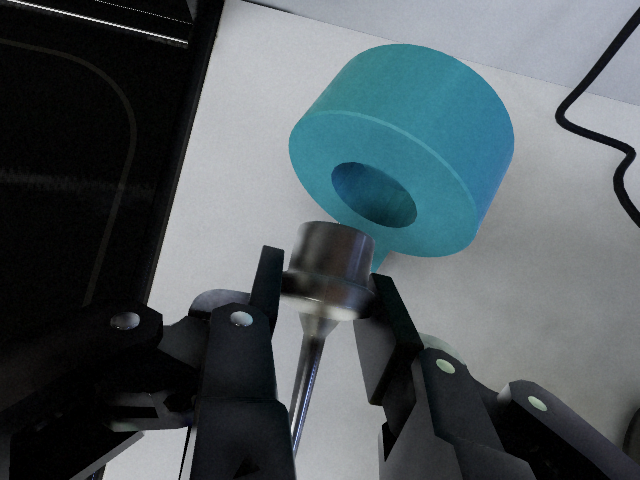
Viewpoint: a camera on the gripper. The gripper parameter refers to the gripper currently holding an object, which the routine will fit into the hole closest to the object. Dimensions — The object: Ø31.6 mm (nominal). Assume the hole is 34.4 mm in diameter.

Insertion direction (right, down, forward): [0.53, -0.78, 0.33]
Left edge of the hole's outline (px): [331, 171]
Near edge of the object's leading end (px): [344, 223]
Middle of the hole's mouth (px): [371, 197]
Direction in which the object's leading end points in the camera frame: [0.22, -0.95, 0.24]
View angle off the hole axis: 60.1 deg
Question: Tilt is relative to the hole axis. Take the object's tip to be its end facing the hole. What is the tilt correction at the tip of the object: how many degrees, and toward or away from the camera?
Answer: 5.4° away from the camera
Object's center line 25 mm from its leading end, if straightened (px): [295, 297]
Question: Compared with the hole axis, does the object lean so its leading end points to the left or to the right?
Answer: Left
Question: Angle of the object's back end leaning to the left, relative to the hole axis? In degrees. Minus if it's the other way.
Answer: -20.2
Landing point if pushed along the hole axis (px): [367, 187]
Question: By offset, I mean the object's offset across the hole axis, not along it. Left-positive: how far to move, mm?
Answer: -3.2 mm
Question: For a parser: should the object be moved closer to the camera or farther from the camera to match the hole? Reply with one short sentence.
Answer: It should be moved farther from the camera.
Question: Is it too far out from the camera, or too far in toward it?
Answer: Too far in toward the camera, 4.6 mm.
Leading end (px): [337, 233]
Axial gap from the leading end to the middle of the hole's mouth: 21.0 mm
